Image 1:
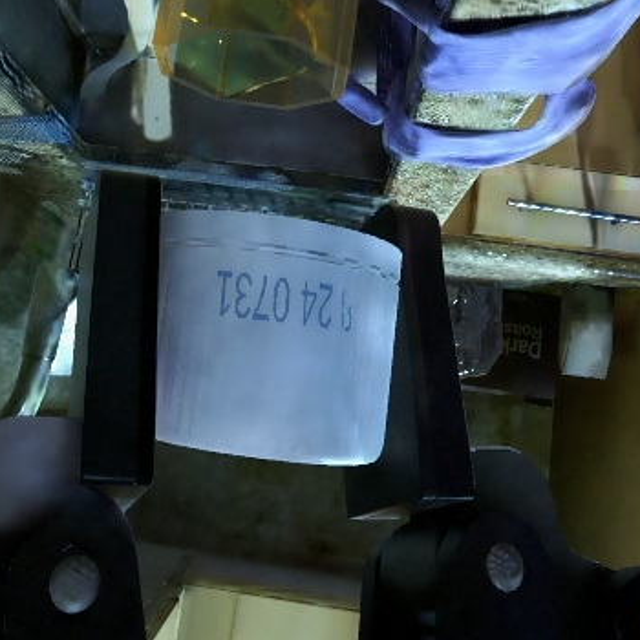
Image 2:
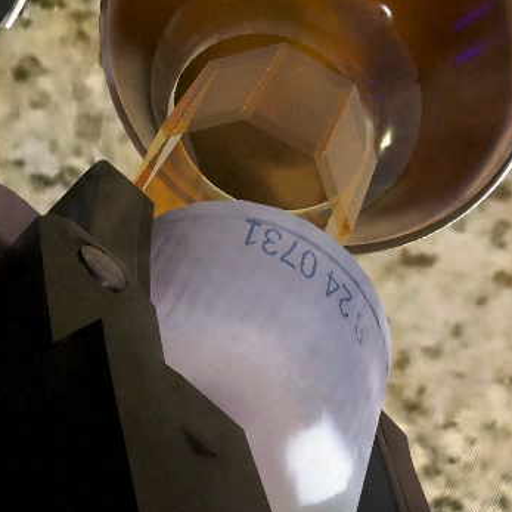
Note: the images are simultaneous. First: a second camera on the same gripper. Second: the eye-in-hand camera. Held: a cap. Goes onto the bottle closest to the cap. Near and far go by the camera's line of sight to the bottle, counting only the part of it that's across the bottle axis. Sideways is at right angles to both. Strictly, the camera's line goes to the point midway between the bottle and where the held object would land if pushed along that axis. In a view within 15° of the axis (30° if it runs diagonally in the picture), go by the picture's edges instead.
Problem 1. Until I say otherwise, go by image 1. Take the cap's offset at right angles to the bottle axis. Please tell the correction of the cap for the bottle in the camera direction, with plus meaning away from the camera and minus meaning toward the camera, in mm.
-1.3 mm
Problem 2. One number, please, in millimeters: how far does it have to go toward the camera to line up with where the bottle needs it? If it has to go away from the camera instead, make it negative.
+1.3 mm
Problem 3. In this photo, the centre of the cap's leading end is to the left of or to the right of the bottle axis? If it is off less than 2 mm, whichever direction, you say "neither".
right
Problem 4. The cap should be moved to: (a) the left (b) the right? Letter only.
a
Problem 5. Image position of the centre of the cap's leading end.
(277, 239)
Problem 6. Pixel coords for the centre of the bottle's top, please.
(251, 73)
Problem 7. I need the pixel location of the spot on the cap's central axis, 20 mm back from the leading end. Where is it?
(255, 405)
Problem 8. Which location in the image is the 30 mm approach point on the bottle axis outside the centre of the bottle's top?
(213, 308)
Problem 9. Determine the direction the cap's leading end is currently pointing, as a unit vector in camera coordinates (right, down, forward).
[0.13, -0.97, 0.20]
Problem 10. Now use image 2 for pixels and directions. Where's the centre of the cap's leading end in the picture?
(238, 339)
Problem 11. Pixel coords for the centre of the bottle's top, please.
(235, 215)
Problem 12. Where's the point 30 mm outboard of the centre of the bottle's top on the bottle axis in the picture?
(165, 343)
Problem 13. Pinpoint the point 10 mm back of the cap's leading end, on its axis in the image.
(215, 391)
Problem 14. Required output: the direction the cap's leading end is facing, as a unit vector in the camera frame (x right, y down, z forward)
[0.27, -0.43, 0.86]
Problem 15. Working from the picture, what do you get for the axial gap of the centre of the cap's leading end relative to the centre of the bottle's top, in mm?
20.4 mm
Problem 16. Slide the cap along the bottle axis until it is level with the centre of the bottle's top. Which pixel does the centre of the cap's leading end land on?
(278, 253)
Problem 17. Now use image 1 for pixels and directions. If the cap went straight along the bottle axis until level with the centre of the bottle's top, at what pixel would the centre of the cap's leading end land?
(299, 84)
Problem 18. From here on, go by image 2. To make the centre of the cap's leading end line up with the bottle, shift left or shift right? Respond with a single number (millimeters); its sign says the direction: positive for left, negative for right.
+6.2
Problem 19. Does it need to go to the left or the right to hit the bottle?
left
